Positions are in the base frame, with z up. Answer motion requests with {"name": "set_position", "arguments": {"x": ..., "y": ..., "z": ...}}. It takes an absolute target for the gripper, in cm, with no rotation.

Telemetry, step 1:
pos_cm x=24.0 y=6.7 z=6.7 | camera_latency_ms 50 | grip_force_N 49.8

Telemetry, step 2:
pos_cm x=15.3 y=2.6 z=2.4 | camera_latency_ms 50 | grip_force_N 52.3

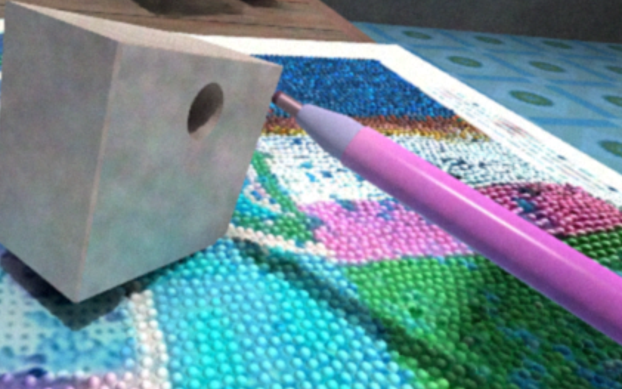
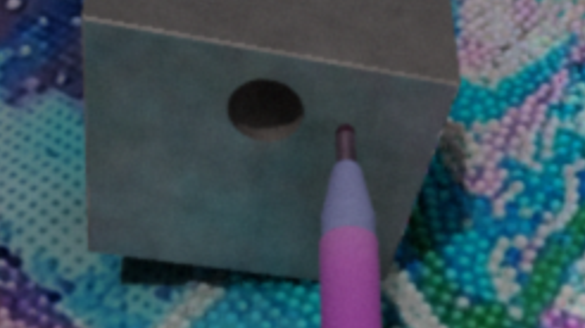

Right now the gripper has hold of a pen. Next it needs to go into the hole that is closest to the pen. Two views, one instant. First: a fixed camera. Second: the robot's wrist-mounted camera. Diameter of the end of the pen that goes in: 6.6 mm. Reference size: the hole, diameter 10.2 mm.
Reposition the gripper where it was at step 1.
{"name": "set_position", "arguments": {"x": 24.0, "y": 6.7, "z": 6.7}}
